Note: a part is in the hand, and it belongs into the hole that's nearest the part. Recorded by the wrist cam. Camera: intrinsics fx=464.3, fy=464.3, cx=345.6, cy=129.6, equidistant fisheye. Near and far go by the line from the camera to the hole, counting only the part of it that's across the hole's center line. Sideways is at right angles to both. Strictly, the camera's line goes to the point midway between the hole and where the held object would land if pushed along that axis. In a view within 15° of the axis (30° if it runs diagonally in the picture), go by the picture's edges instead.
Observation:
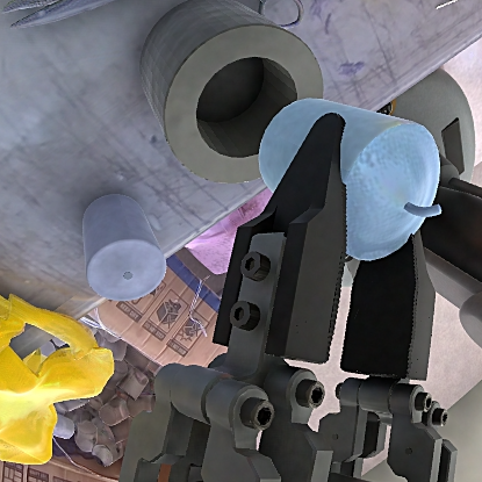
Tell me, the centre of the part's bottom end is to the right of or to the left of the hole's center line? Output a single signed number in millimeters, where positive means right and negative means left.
3.7

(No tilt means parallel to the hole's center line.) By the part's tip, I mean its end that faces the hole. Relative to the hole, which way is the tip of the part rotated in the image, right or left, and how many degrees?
Left, 11 degrees

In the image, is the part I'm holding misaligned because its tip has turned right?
No

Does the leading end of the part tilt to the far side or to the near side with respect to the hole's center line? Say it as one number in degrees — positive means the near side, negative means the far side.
-2

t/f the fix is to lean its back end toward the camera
false

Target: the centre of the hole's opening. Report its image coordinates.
[248, 109]

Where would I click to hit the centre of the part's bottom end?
[302, 148]

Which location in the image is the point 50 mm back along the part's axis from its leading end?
[421, 208]

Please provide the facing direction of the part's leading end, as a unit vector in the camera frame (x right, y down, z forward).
[-0.64, -0.26, 0.72]

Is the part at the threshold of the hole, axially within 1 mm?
no

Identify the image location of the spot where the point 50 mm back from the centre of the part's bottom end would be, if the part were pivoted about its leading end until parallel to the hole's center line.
[399, 243]

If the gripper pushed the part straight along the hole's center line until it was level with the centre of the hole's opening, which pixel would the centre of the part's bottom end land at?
[257, 104]
